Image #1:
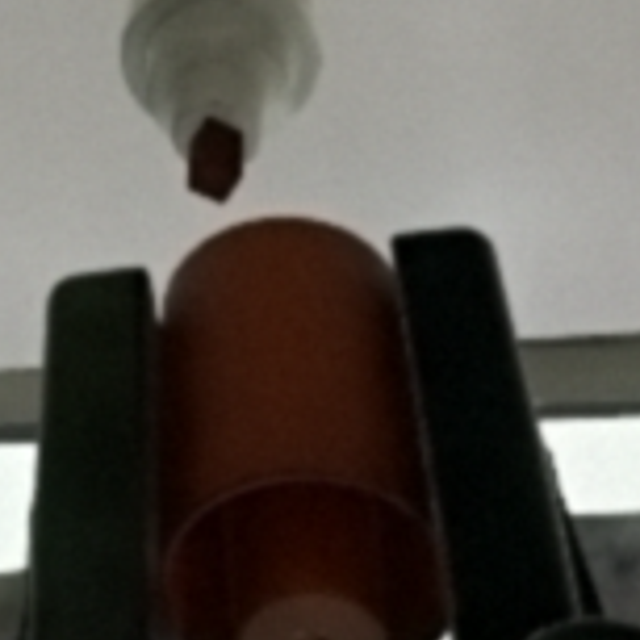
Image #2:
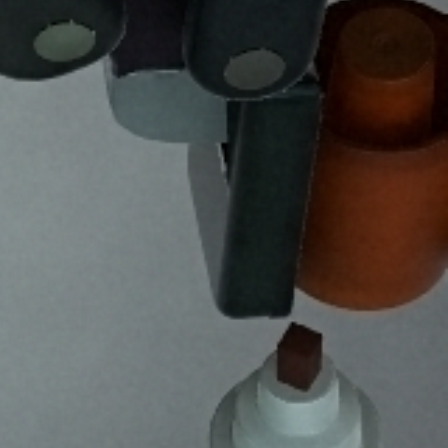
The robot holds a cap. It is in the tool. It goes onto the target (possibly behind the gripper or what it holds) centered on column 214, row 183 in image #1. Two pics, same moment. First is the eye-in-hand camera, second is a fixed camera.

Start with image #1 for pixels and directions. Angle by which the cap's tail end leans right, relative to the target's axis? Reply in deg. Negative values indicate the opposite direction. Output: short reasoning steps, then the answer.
Leading end at [283, 313]
20 mm back along its center line: [300, 518]
If it were straight, that would be at [283, 523]
The difference has a component of 16.4 px right
At about 15.39 px/mm, that's 16.4 / 15.39 = 1.1 mm
Its tail end leans asin(1.1 / 20) = 3° that way, so its leading end points left
Final answer: 3

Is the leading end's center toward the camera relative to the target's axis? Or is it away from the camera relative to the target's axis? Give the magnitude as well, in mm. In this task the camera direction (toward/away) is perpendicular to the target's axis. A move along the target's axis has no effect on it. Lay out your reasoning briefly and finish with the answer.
Image #1: leading end at [283, 313], target at [214, 183]
Image #2: leading end at [360, 238], target at [299, 338]
Let g be the gap along the axis, d the offset away from image #1's camera, and s the offset to the right in image #1
s ≈ 5.6 mm
In image #1 it looks 9.0 mm out along the axis: 0.62 g + 0.79 d - 0.02 s = 9.0
In image #2 it looks 10.0 mm out along the axis: 0.58 g - 0.82 d + 0.03 s = 10.0
Solving: g = 15.8 mm, d = -0.8 mm
Final answer: 0.8 mm toward

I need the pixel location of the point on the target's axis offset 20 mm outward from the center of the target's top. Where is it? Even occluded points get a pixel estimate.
[206, 356]

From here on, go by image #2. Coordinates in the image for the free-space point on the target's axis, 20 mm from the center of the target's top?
[304, 220]

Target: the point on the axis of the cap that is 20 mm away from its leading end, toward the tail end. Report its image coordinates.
[377, 111]

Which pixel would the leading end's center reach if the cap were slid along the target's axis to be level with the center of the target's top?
[356, 332]

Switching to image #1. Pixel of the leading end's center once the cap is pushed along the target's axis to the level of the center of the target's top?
[283, 178]
